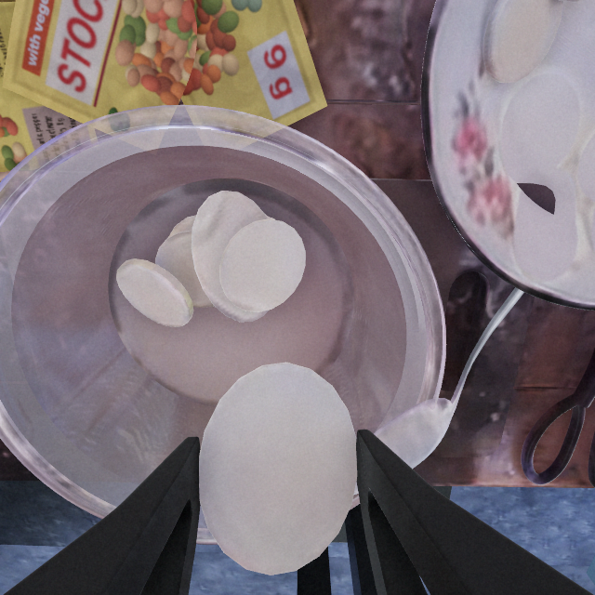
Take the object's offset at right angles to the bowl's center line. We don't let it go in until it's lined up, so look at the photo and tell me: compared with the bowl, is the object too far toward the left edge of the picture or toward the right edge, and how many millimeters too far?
Toward the right edge, 29.4 mm
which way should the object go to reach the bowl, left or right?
left
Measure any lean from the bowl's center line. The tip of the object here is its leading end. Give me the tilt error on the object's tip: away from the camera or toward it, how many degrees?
Away from the camera, 27°
